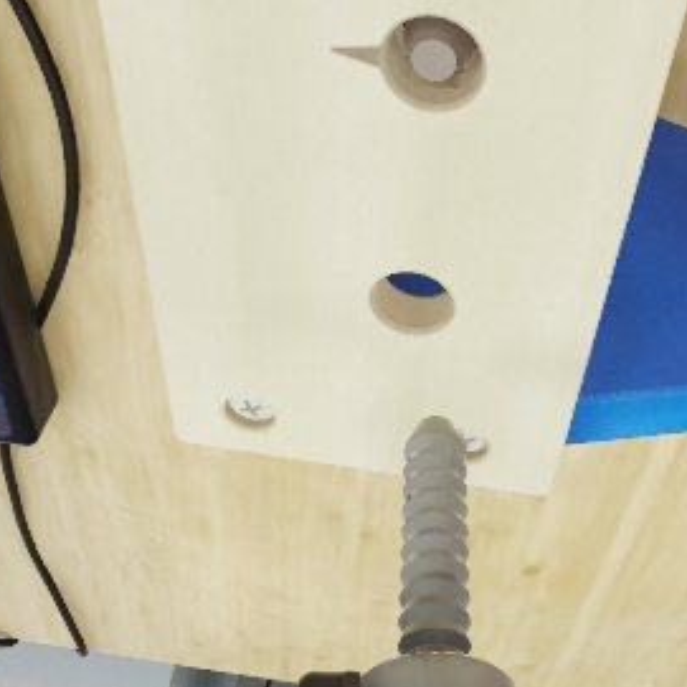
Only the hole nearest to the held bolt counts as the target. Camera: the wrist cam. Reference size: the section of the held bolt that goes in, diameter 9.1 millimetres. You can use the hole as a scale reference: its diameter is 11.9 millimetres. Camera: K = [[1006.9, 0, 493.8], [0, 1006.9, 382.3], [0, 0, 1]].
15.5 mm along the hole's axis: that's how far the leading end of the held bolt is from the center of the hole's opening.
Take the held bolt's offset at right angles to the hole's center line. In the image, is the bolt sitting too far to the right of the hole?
Yes
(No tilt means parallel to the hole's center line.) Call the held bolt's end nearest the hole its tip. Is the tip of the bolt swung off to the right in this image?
No.
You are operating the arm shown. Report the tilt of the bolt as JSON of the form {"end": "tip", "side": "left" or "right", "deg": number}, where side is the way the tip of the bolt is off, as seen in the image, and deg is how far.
{"end": "tip", "side": "left", "deg": 7}
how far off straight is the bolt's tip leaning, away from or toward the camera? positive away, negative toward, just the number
+2°
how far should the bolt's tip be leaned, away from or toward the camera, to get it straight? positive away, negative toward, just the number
-2°
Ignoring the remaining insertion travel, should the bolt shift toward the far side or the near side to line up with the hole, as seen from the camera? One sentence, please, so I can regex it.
It should shift toward the near side.
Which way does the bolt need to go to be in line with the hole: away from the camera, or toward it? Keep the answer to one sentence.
It needs to go toward the camera.
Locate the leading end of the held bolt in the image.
(435, 428)
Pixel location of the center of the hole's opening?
(411, 304)
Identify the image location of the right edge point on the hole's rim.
(451, 312)
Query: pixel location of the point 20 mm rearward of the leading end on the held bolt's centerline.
(434, 541)
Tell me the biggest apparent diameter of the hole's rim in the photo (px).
81
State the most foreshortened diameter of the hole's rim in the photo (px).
58
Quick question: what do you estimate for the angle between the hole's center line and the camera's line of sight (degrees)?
44
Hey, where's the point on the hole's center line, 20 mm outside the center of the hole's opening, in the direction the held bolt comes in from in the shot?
(390, 404)
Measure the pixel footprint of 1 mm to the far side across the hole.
4.8
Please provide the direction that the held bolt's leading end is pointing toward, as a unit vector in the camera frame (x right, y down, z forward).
[-0.04, -0.72, 0.69]
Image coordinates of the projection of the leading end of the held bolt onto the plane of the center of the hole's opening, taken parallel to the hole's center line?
(448, 353)
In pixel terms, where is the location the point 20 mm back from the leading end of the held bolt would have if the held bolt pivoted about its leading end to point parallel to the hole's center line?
(415, 542)
